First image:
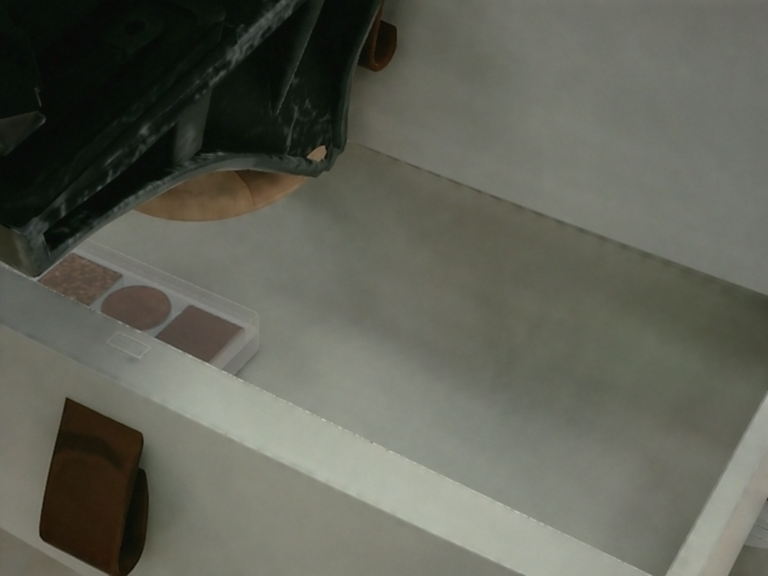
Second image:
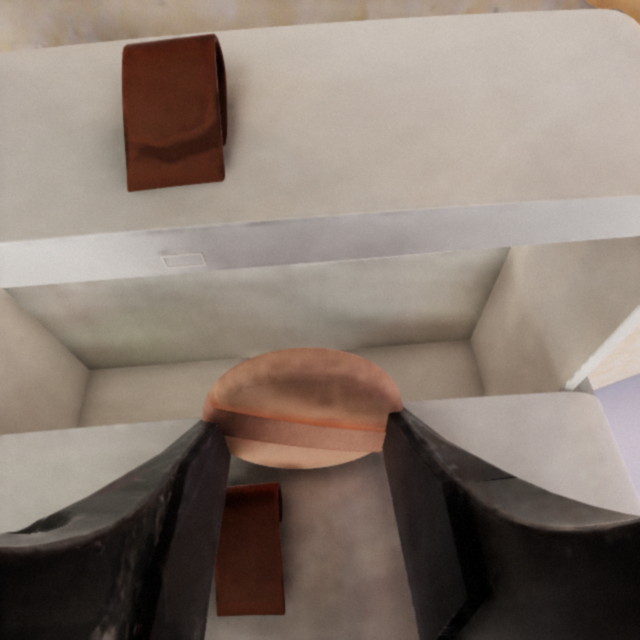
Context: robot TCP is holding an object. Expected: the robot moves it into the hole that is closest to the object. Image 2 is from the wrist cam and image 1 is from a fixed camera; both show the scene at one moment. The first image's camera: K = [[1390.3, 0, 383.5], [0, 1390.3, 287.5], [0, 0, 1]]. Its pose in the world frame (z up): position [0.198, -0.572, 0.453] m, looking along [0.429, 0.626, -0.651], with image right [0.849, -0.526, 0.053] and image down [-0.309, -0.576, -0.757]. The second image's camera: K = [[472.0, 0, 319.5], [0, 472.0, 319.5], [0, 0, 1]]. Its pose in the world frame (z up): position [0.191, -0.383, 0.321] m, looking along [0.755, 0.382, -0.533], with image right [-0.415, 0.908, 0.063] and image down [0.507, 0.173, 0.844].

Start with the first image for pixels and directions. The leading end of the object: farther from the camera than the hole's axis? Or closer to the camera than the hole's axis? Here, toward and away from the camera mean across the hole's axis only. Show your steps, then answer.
The first image: leading end at (209,137), hole at (261,229)
The second image: leading end at (304,402), hole at (231,359)
Let g be the gap along the axis, d the offset away from the first image's camera, and s the offset to the right in the first image
s ≈ -11.5 mm
In the first image it looks 21.3 mm out along the axis: 0.78 g + 0.62 d + 0.01 s = 21.3
In the second image it looks 22.4 mm across the axis (right is positive): 0.76 d - 0.66 s = 22.4
Solving: g = 12.0 mm, d = 19.5 mm
Answer: Farther

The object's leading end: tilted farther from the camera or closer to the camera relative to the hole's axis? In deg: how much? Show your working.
If it were straight, the object would be seen about 55° from end-on
It's seen about 48° from end-on
Its rear end leans 55 - 48 = 7° closer to the camera, so its leading end points farther from the camera
Answer: Farther, 7 degrees

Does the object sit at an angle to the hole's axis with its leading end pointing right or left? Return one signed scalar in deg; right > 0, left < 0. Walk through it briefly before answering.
Leading end at (209,137)
10 mm back along its center line: (203,105)
If it were straight, that would be at (208,101)
The difference has a component of 4.2 px left
At about 4.42 px/mm, that's 4.2 / 4.42 = 1.0 mm
Its rear end leans asin(1.0 / 10) = 6° that way, so its leading end points right
Answer: 6
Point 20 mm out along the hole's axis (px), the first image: (260,157)
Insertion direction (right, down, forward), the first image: [-0.05, 0.76, 0.65]
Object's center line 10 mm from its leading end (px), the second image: (305,432)
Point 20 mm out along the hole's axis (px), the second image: (228,423)
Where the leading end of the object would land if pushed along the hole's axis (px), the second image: (303,367)
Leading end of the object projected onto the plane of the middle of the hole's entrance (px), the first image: (210,178)
